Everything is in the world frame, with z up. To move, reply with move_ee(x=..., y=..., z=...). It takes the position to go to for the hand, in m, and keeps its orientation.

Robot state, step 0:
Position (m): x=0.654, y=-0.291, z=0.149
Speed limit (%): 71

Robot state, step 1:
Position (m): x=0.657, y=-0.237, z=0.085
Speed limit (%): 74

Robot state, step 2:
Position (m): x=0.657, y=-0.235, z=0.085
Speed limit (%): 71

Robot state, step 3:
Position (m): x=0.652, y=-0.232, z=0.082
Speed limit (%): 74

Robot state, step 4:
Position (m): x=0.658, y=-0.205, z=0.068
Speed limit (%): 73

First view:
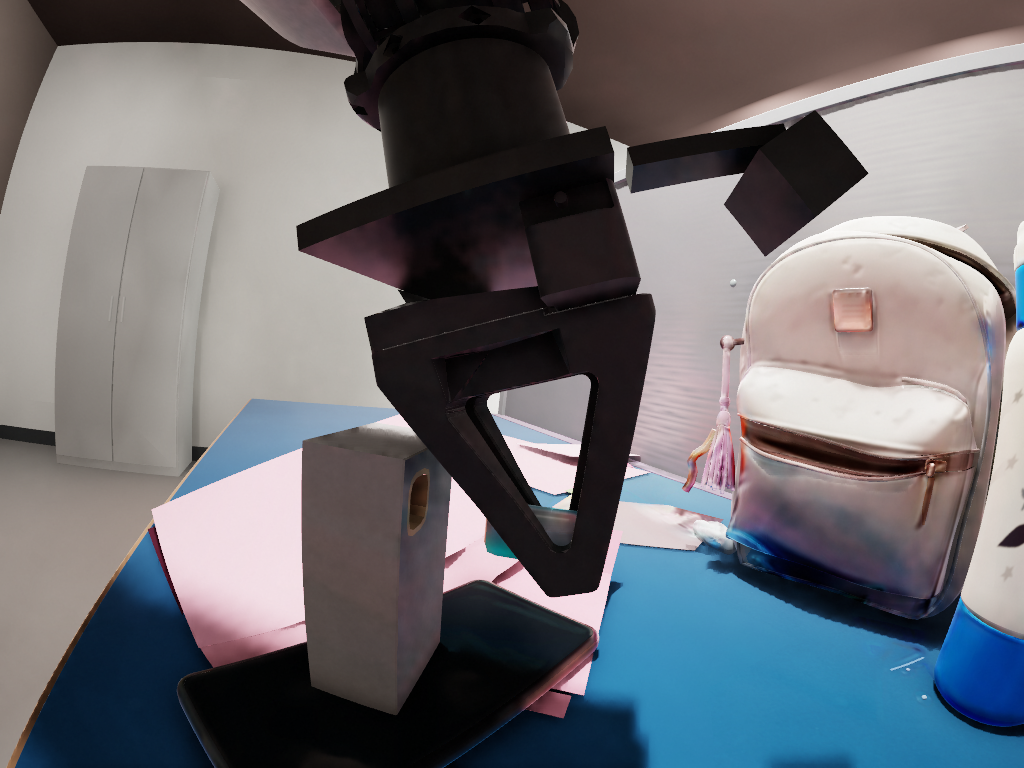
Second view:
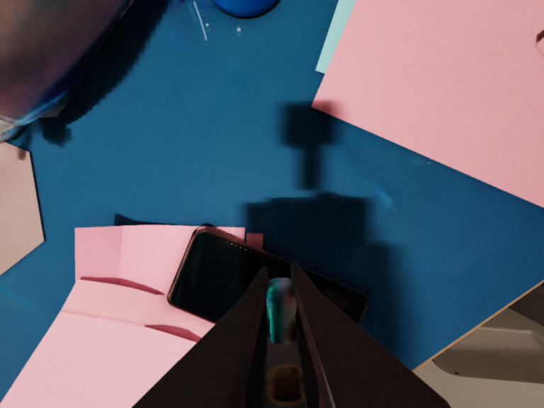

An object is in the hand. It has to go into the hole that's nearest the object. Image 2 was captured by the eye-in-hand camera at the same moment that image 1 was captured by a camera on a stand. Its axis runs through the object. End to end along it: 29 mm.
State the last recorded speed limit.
73%
